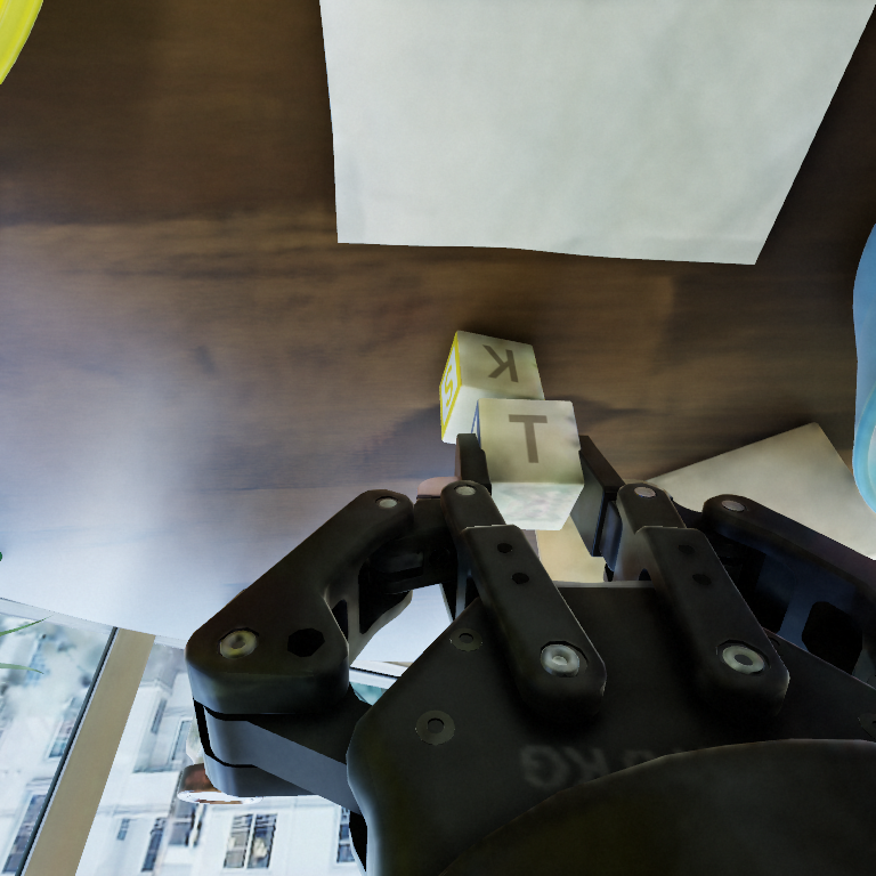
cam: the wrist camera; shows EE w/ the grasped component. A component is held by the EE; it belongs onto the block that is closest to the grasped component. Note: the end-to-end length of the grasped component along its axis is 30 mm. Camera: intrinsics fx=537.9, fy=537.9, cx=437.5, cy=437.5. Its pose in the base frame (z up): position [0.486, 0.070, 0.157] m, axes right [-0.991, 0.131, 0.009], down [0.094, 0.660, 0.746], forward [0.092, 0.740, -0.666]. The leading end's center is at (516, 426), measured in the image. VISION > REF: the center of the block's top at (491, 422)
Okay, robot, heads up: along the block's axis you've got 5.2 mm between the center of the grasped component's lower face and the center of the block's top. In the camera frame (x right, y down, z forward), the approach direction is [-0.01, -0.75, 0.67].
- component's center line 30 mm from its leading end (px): (525, 507)
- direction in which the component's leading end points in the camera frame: [-0.01, -0.81, 0.58]
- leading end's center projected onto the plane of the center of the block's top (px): (514, 415)
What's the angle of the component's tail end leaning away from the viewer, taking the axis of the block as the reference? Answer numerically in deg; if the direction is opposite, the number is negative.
6
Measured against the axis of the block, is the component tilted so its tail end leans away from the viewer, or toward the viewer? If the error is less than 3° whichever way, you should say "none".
away
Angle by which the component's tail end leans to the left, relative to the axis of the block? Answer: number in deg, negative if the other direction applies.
1
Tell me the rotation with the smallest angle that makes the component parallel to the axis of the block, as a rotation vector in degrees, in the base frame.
[6, -1, 0]
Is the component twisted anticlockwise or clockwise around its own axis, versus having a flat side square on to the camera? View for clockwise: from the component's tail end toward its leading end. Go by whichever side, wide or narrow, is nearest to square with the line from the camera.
clockwise
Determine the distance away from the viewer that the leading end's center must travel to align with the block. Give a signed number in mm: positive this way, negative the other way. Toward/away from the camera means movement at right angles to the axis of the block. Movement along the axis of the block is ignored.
2.0
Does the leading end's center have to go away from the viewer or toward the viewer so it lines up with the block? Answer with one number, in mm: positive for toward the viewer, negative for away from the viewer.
-2.0
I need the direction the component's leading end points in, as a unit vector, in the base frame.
[-0.02, -0.11, -0.99]
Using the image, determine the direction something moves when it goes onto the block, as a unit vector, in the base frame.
[0.00, 0.00, -1.00]
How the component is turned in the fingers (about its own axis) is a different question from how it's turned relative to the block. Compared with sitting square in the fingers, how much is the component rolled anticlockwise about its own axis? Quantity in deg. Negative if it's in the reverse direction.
-1
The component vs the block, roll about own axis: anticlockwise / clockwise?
anticlockwise
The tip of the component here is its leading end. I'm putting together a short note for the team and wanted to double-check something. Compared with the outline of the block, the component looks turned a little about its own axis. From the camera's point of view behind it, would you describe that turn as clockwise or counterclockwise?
Counterclockwise
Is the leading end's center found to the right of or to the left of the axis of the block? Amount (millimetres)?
right, 8.0 mm
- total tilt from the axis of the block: 6°
